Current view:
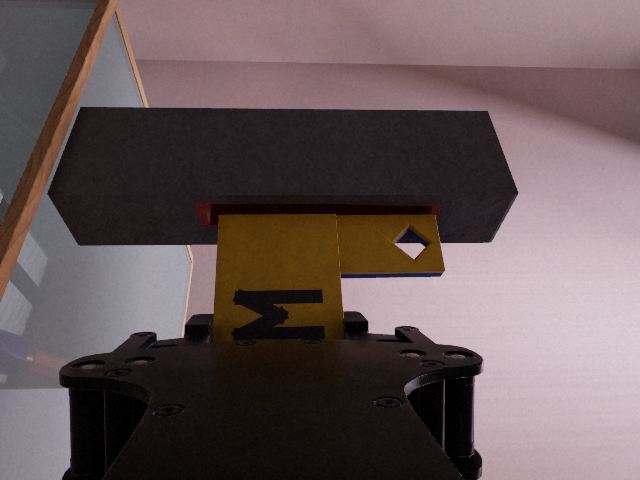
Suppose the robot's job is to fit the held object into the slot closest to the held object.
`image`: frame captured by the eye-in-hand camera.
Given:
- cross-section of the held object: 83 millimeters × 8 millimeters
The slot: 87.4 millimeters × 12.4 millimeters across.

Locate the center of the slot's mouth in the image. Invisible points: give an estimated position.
(320, 214)

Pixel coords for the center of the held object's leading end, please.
(328, 218)

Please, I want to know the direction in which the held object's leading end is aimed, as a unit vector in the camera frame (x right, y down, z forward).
[-0.05, -0.88, 0.46]

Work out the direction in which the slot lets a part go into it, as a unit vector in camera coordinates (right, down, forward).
[-0.04, -0.81, 0.59]

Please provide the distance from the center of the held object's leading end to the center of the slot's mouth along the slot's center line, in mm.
3 mm

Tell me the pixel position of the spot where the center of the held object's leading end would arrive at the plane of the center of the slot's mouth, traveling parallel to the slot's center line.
(328, 213)

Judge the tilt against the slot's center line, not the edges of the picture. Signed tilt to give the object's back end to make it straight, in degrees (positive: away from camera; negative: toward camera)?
-9°

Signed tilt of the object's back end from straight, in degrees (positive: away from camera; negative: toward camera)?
+9°

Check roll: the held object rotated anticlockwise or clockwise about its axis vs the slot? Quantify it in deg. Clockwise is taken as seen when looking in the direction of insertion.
Clockwise, 1°

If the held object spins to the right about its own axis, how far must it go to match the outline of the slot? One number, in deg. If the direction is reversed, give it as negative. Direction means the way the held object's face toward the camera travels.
-1

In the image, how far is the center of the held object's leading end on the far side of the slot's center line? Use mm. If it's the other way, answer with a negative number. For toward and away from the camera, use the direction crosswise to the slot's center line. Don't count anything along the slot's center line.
0

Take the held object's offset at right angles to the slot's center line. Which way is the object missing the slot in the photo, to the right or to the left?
It's missing it to the right.

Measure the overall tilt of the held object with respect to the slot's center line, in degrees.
9°
